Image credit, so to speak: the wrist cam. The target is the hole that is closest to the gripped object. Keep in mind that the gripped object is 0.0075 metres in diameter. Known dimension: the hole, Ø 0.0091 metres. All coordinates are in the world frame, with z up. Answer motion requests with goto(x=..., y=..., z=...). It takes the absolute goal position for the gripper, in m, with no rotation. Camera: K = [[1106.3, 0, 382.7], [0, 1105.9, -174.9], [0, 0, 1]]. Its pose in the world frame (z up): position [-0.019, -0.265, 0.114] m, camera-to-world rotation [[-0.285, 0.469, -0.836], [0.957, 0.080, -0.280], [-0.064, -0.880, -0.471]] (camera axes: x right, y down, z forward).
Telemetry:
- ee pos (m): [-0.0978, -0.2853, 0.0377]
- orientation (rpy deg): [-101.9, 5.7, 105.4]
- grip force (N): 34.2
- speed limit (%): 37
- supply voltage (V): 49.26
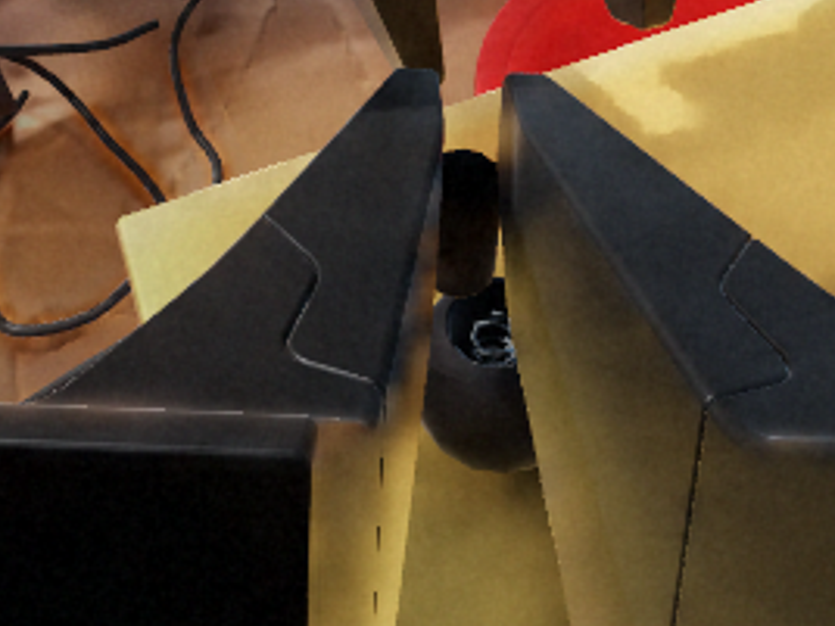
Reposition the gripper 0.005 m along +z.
goto(x=-0.0978, y=-0.2853, z=0.0427)
